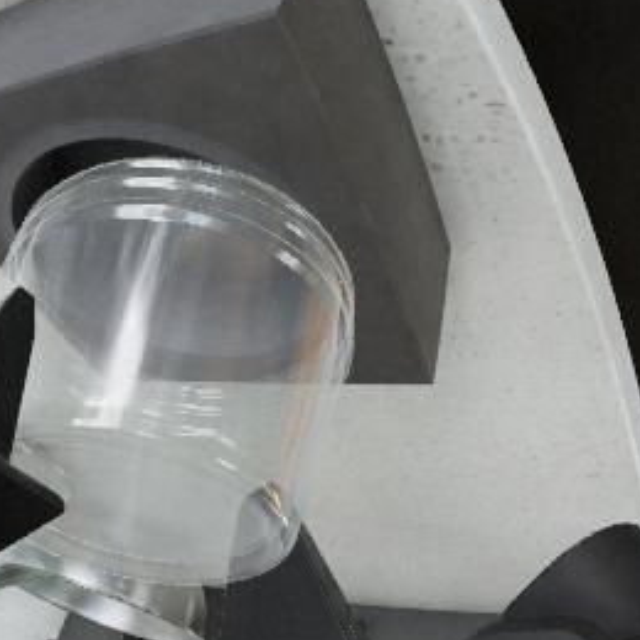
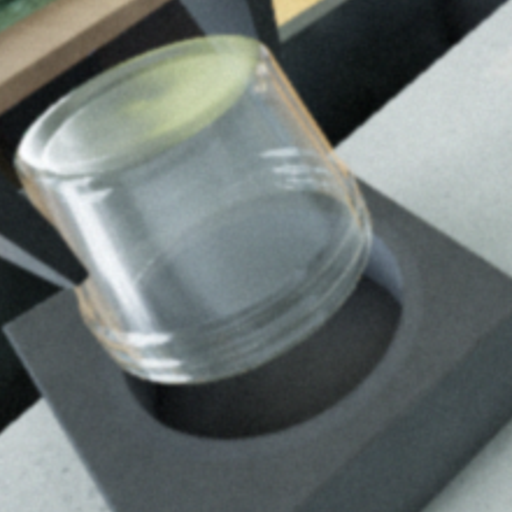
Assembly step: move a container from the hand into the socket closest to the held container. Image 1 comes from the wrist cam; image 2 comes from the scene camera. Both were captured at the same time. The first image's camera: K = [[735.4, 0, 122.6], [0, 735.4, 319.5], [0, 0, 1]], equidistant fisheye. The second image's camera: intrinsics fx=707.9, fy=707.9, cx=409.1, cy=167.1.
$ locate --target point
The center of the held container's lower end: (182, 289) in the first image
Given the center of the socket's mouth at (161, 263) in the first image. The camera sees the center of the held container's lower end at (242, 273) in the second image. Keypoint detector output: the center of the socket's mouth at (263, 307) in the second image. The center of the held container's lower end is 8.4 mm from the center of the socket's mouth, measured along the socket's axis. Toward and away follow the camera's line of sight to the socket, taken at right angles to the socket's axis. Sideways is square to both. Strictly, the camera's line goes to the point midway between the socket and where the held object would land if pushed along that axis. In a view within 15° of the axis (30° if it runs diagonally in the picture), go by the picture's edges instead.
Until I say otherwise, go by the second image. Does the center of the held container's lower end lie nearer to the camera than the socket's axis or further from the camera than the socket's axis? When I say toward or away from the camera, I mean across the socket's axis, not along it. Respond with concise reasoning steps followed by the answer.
The second image: leading end at (242, 273), socket at (263, 307)
The first image: leading end at (182, 289), socket at (161, 263)
Let g be the gap along the axis, d the offset away from the second image's camera, and s the offset to the right in the second image
s ≈ -1.8 mm
In the second image it looks 12.0 mm out along the axis: 0.68 g + 0.73 d = 12.0
In the first image it looks 3.9 mm out along the axis: 0.82 g - 0.24 d + 0.51 s = 3.9
Solving: g = 8.4 mm, d = 8.6 mm
So: further

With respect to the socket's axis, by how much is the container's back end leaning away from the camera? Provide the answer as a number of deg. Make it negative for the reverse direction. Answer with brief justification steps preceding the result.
If it were straight, the container would be seen about 46° from end-on
It's seen about 55° from end-on
Its back end leans 55 - 46 = 9° further from the camera, so its leading end points nearer to the camera
So: 9

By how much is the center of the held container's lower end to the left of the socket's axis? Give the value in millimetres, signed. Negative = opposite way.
1.8
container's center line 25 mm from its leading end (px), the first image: (162, 370)
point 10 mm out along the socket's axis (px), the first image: (149, 293)
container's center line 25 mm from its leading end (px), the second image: (207, 210)
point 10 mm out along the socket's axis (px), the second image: (254, 285)
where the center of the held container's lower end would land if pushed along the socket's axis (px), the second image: (250, 291)
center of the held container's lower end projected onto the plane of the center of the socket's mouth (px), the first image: (192, 263)

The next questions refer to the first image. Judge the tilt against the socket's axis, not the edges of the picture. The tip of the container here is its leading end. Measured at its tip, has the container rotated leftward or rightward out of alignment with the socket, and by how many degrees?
Leftward, 5°

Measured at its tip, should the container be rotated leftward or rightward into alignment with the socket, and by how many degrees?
Rightward, 5°
